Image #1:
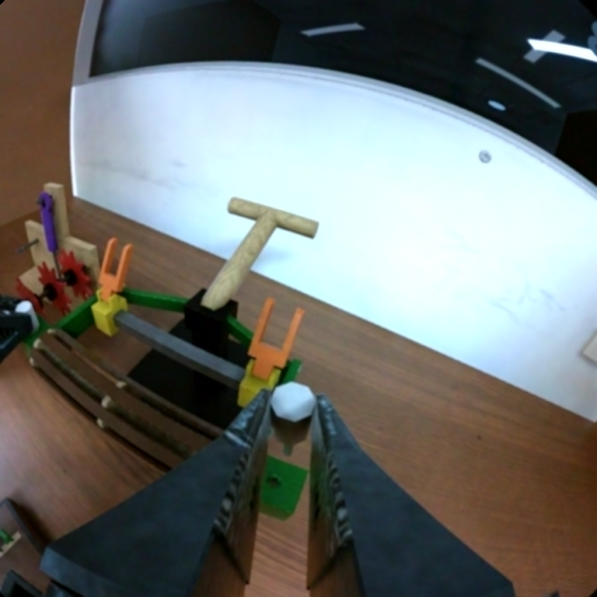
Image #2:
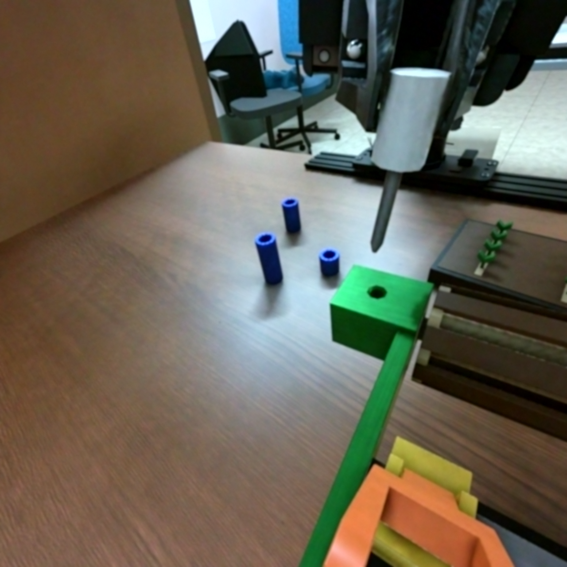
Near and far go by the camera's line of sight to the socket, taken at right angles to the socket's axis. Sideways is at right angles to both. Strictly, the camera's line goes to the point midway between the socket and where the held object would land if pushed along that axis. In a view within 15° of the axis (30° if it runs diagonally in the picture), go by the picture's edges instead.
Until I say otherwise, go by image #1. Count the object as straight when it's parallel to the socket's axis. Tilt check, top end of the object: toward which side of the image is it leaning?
Left
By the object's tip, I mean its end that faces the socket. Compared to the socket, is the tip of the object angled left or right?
Right.
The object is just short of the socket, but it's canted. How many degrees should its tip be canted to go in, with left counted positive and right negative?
+6°
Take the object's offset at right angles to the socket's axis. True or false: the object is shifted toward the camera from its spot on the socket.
False
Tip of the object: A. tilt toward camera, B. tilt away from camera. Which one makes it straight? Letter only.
A
